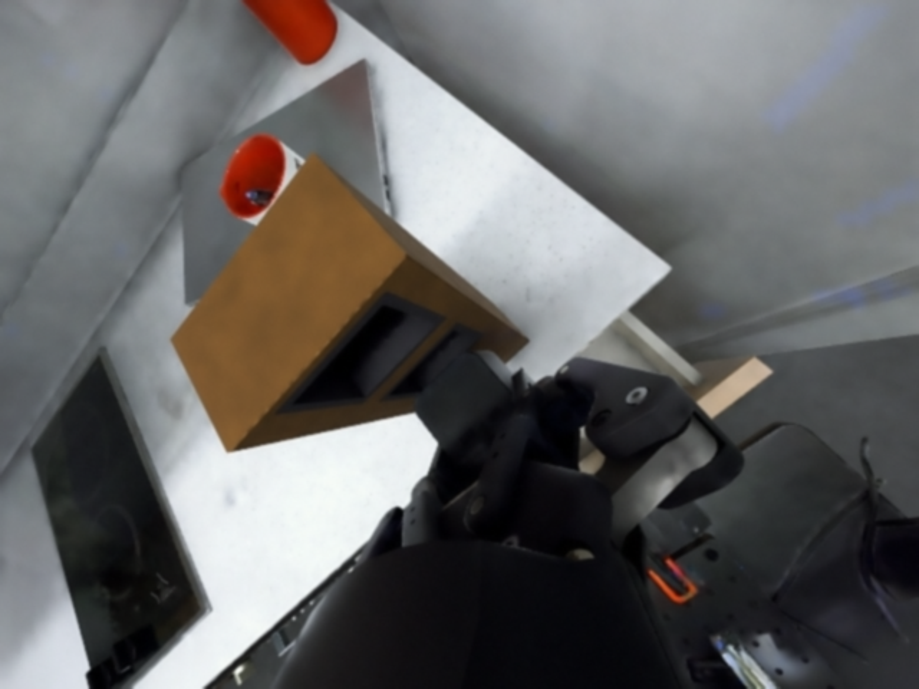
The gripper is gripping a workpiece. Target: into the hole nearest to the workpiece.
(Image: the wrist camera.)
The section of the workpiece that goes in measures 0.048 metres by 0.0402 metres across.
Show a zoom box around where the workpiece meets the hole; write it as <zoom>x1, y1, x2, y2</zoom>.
<zoom>310, 260, 490, 440</zoom>
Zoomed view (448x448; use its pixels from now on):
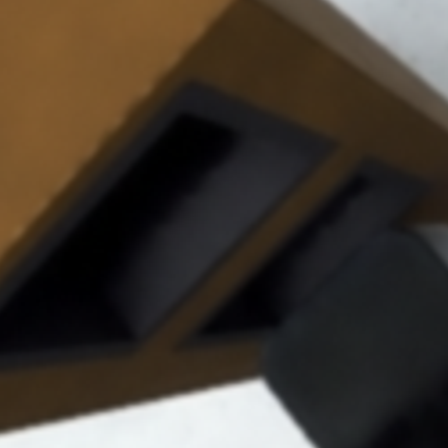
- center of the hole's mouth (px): x=315, y=260
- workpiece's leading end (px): x=350, y=277
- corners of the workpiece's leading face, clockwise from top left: x=254, y=344, x=384, y=220, x=433, y=220, x=324, y=322
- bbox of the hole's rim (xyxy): [194, 173, 418, 335]
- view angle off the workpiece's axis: 79°
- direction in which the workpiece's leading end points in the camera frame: [-0.64, -0.74, 0.23]
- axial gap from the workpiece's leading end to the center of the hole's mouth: 6 mm
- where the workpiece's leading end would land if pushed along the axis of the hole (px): x=333, y=257
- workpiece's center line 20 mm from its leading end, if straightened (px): x=405, y=342
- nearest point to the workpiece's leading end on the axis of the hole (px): x=332, y=281

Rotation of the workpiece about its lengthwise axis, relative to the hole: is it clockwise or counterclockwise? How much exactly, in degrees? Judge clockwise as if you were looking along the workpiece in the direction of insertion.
2° counterclockwise

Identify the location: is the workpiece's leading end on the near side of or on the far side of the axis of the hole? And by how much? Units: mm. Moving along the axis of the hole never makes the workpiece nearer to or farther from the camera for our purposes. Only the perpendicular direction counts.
Unclear from this view: somewhere between 4 mm to the far side and 16 mm to the far side. I'd look again from closer, or from another side.

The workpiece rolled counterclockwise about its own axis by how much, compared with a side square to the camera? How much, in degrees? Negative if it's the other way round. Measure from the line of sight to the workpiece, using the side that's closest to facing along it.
18

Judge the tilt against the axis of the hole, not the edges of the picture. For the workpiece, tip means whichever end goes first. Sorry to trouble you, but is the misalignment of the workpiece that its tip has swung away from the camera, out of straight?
No
